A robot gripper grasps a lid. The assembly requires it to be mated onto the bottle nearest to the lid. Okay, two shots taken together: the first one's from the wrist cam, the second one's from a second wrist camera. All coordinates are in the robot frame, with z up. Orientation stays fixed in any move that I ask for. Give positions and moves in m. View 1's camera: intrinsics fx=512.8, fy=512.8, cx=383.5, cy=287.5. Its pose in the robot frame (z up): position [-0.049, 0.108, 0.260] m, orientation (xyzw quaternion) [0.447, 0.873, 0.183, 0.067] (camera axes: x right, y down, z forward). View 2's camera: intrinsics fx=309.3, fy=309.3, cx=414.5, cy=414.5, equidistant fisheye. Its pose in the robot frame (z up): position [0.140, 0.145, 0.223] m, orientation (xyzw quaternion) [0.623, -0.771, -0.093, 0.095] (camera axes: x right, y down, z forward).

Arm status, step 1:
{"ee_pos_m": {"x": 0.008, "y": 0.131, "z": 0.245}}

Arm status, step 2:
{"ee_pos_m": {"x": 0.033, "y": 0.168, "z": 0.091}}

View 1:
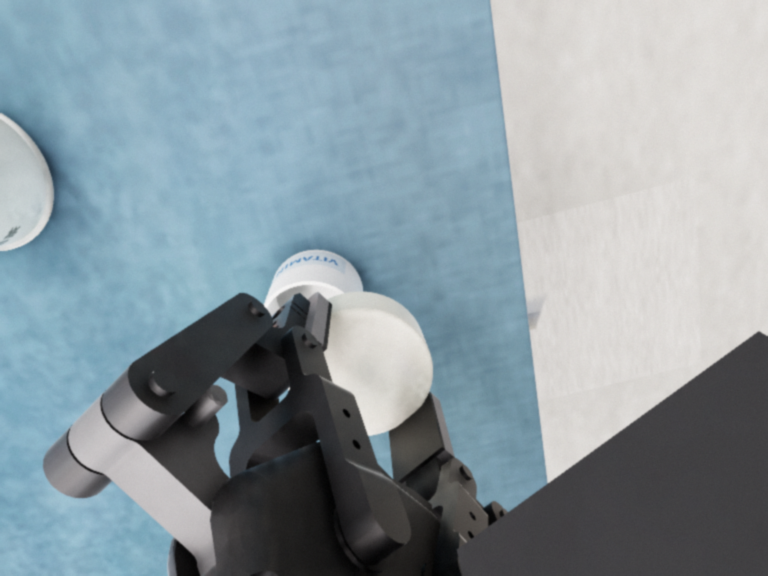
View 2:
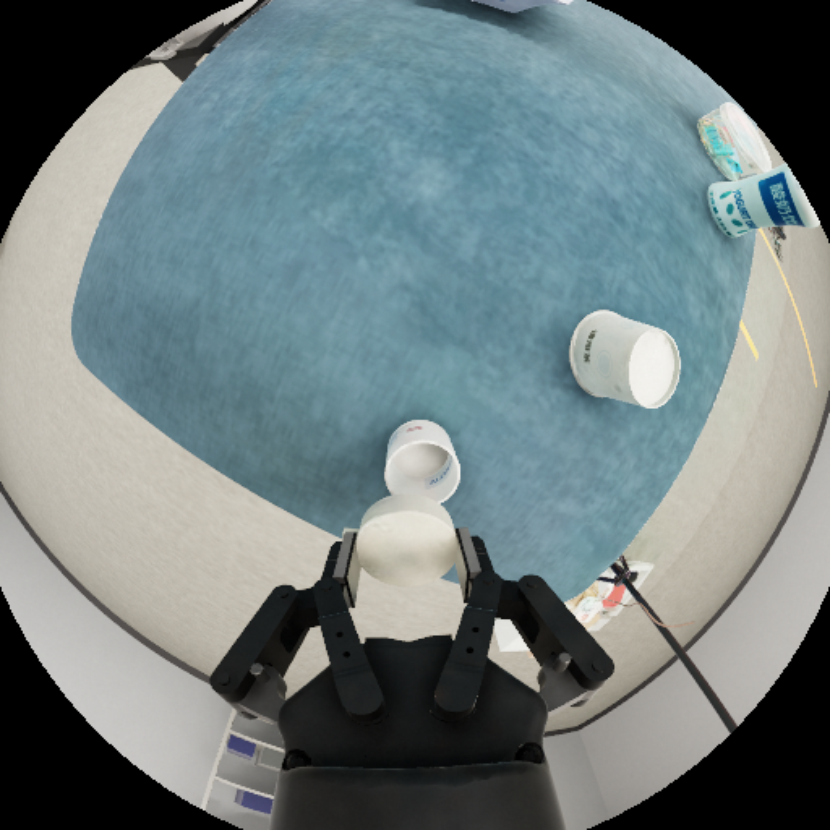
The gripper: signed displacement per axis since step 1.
{"x": 0.025, "y": 0.037, "z": -0.154}
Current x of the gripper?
0.033
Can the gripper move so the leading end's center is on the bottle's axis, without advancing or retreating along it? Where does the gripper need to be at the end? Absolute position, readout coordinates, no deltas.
{"x": 0.051, "y": 0.153, "z": 0.091}
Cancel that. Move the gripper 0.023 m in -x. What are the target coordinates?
{"x": 0.010, "y": 0.168, "z": 0.091}
